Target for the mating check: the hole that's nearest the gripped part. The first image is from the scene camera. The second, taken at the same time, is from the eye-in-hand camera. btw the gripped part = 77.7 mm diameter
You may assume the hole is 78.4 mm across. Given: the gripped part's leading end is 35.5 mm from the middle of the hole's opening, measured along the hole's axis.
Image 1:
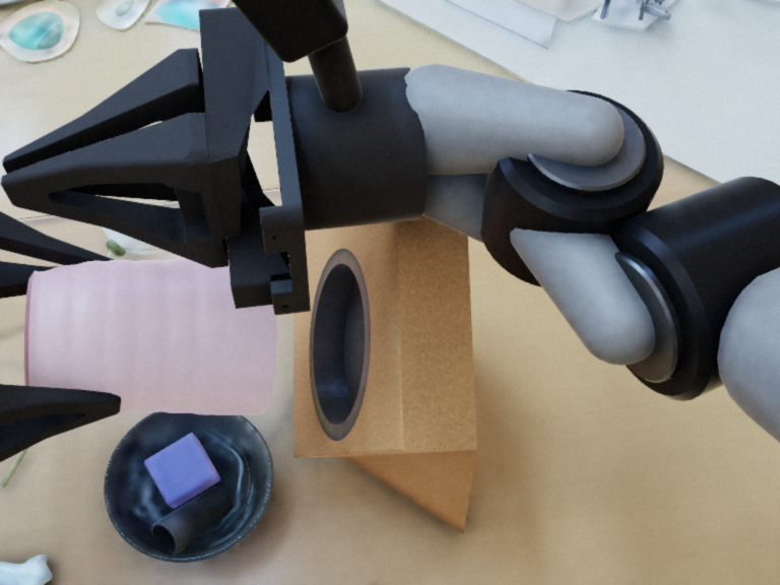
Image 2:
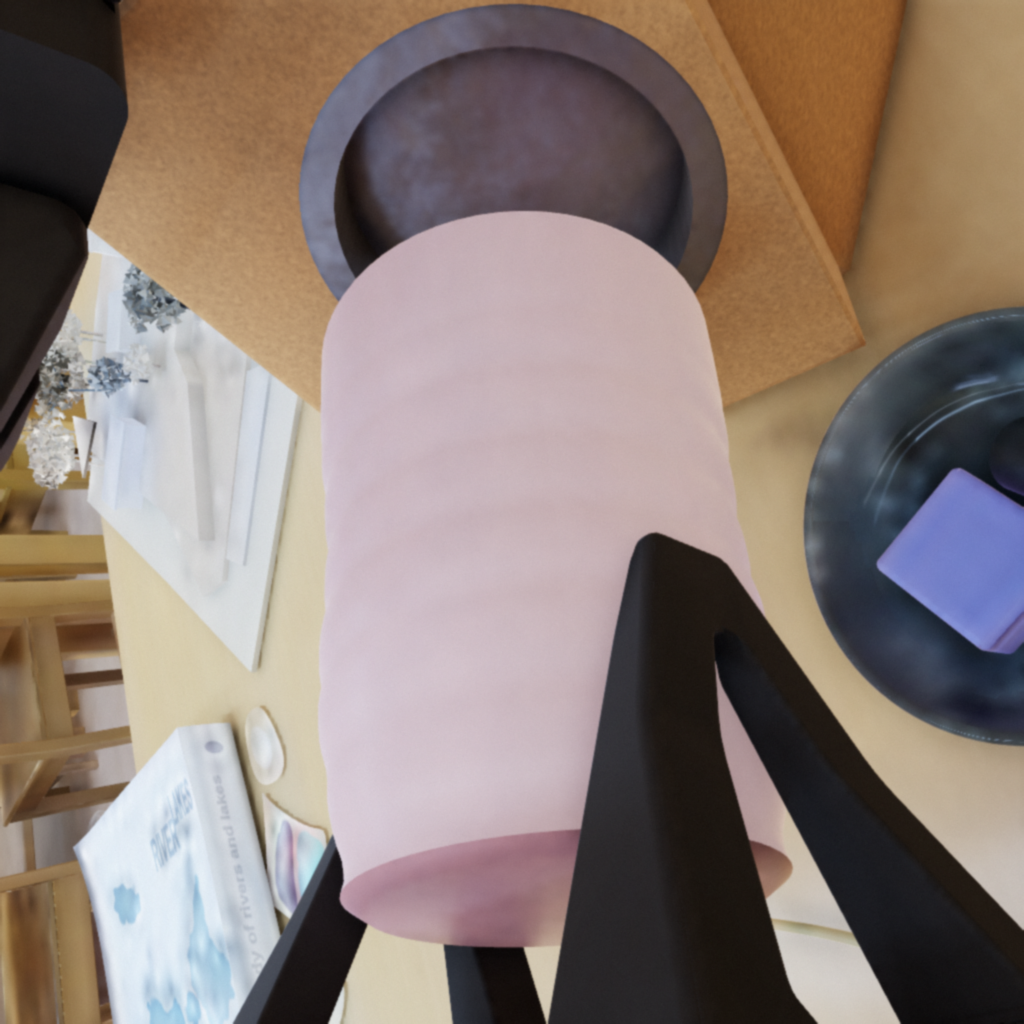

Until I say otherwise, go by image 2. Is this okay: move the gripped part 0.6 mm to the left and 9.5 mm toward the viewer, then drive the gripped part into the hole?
No. Swing the gripped part's tail end 3° to the left, pivoting on its leading end. Then make that move, and push it straight in.
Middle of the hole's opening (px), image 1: [336, 343]
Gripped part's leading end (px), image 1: [261, 333]
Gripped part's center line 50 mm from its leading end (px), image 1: [153, 333]
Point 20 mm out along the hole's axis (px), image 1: [297, 342]
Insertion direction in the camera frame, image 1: [0.93, 0.05, 0.37]
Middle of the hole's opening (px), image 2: [513, 228]
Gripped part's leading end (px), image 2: [515, 372]
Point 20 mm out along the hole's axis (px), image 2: [513, 286]
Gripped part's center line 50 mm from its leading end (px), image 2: [531, 580]
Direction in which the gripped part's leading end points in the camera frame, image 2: [-0.05, -0.81, 0.58]
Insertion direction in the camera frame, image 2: [0.00, -0.79, 0.61]
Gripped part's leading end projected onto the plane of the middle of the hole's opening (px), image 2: [516, 264]
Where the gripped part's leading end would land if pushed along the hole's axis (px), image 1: [331, 336]
